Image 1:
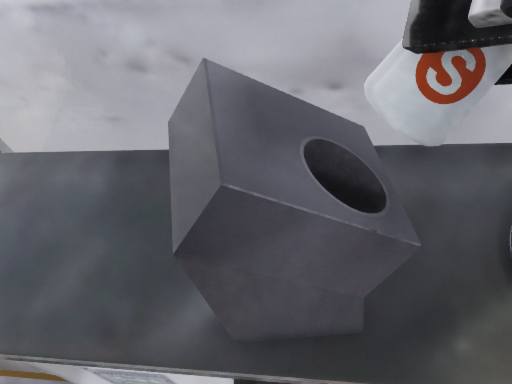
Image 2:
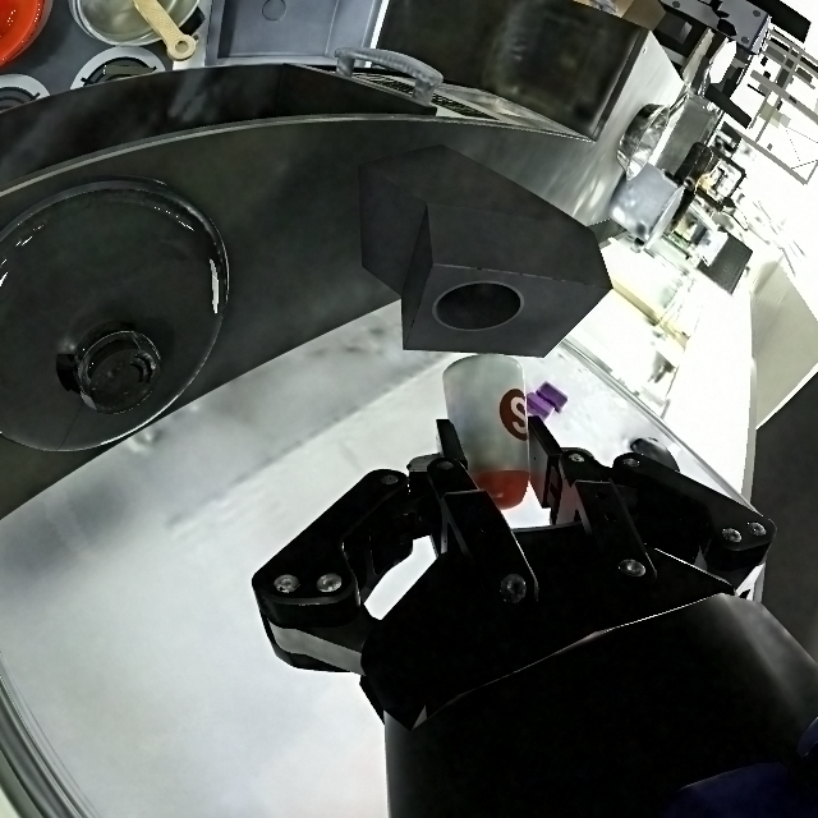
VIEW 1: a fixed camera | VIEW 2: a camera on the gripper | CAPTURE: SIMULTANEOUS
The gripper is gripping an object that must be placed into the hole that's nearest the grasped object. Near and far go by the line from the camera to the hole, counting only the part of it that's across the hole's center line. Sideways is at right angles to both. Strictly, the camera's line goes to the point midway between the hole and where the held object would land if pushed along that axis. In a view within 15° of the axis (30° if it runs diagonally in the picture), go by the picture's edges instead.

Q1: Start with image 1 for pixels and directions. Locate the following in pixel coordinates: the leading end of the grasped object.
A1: (399, 116)

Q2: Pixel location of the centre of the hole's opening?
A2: (345, 174)

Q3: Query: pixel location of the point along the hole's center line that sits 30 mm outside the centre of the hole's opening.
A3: (396, 116)

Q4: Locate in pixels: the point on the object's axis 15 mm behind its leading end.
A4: (428, 83)

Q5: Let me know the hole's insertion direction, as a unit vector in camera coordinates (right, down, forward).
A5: [-0.50, 0.66, 0.56]

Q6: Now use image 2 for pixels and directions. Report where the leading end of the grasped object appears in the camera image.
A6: (482, 368)

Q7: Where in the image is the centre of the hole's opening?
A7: (478, 308)

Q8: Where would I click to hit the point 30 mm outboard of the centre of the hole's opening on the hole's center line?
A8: (486, 367)

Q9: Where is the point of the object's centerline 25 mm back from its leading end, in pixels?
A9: (488, 425)

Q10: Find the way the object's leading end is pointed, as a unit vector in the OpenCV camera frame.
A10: [-0.04, -0.95, 0.32]

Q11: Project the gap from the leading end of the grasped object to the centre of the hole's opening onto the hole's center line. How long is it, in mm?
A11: 30 mm

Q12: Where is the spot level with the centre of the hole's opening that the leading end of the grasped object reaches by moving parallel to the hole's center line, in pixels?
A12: (474, 308)

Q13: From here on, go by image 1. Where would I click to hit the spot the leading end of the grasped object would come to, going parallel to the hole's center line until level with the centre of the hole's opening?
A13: (348, 174)

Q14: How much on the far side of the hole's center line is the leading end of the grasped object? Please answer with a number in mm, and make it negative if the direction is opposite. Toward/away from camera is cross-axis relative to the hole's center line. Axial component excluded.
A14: +2

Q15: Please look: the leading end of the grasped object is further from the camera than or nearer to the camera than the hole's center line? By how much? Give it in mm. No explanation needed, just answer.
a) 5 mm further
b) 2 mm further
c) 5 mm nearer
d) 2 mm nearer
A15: b

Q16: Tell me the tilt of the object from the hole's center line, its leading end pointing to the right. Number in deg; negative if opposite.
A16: 0

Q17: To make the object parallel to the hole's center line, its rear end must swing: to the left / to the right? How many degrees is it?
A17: 0 degrees

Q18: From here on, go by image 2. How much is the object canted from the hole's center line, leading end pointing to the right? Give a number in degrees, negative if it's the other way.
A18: 0

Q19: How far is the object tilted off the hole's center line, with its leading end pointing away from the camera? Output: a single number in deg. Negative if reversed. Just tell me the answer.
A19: -1
